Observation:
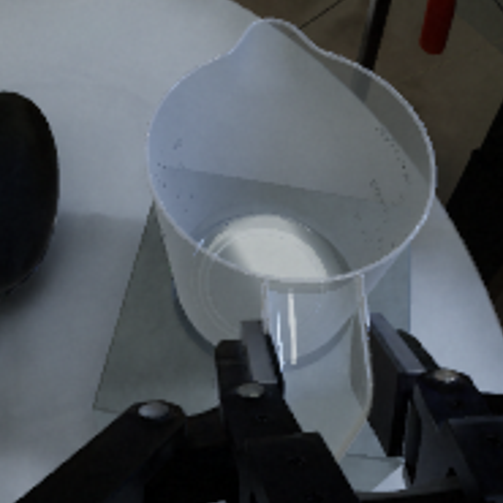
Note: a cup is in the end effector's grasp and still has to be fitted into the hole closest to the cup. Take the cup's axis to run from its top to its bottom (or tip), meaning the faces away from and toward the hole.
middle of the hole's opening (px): (264, 287)
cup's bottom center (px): (264, 284)
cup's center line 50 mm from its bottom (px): (279, 215)
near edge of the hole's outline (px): (246, 371)
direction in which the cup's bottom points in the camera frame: [0.03, 0.51, 0.86]
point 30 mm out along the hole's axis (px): (274, 244)
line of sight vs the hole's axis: 31°
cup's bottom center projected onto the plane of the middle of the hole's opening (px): (262, 294)
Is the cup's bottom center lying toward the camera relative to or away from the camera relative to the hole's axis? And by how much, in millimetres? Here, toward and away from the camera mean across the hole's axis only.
toward, 3.7 mm
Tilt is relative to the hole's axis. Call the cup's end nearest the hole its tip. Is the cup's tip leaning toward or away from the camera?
It's leaning away from the camera.
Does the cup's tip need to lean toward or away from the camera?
It needs to lean toward the camera.
